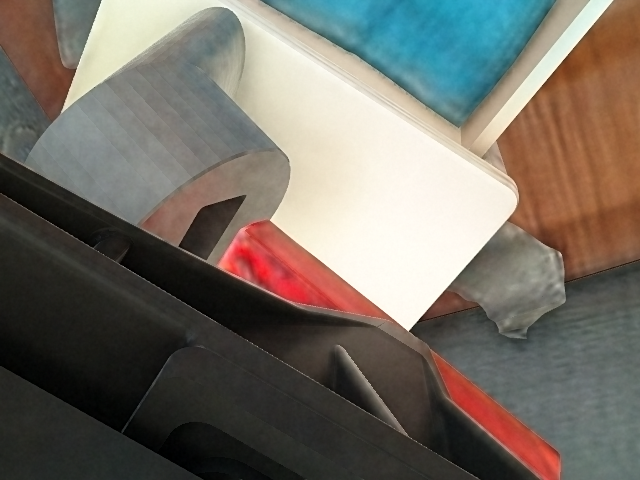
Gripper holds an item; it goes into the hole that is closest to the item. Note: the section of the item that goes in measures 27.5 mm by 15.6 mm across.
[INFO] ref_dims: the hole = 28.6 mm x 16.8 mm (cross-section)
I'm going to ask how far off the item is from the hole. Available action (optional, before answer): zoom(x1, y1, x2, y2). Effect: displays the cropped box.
zoom(100, 150, 320, 370)
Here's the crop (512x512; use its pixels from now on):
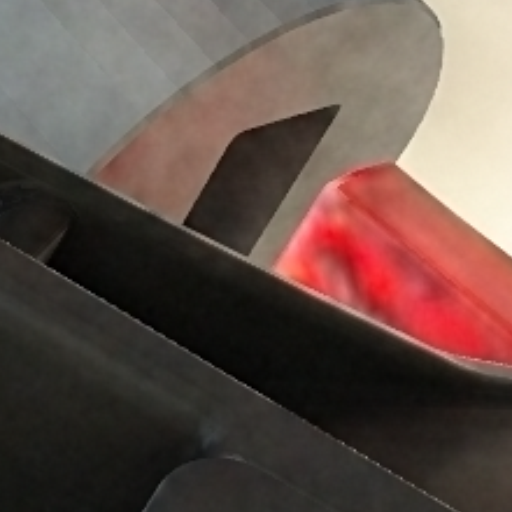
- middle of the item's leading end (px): (290, 268)
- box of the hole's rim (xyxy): [126, 101, 345, 319]
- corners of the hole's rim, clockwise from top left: (234, 132), (345, 101), (235, 276), (126, 319)
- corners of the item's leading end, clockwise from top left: (323, 176), (390, 153), (263, 348), (188, 387)
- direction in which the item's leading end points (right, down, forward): [-0.77, -0.61, 0.17]
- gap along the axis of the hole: 9.8 mm
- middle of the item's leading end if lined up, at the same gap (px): (293, 276)
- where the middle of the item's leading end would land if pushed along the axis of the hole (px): (231, 202)

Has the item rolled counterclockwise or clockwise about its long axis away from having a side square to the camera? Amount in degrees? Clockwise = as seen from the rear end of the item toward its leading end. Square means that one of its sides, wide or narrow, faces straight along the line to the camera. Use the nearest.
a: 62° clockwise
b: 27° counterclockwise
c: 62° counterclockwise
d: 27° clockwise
b

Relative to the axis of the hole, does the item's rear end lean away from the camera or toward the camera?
away

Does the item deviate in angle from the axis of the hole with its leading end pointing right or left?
left

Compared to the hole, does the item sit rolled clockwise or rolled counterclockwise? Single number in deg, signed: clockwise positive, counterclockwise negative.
12

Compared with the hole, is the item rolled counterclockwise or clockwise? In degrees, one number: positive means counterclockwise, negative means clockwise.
-12

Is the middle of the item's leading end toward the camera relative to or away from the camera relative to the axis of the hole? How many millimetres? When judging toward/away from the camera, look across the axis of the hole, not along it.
toward, 2.5 mm

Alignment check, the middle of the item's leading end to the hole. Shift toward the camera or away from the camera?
away
